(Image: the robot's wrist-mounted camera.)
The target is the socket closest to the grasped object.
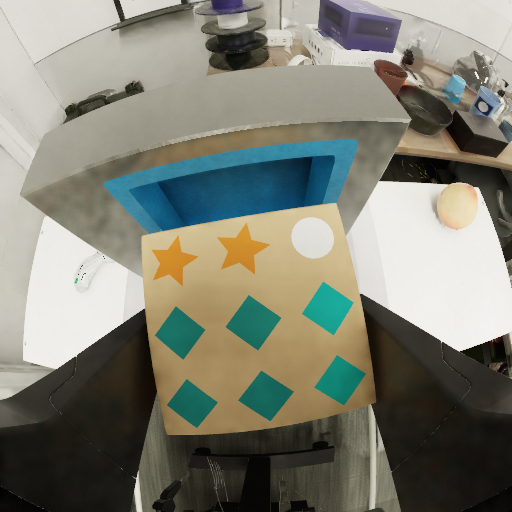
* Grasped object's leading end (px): (244, 245)
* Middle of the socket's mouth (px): (241, 219)
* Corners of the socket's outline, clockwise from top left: (126, 189), (337, 154), (310, 240), (187, 259)
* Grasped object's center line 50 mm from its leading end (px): (265, 378)
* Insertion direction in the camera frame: [-0.14, -0.93, 0.35]
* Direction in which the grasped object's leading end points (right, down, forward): [-0.16, -0.95, 0.26]
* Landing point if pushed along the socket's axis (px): (242, 228)
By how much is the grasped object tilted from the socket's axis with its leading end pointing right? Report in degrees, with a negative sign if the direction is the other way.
-1.1
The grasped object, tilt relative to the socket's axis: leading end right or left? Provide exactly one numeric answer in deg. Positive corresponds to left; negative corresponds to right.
1.1
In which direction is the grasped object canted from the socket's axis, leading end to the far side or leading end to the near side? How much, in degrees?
Near side, 5.3°
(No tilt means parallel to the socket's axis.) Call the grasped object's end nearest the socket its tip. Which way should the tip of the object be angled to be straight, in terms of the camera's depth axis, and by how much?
Away from the camera, 5.3°
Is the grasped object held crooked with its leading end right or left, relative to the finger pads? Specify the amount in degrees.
Left, 6.5°
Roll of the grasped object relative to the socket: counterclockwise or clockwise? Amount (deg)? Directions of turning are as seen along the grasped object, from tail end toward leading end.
Clockwise, 1.1°
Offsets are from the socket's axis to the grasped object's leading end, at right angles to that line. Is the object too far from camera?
Yes
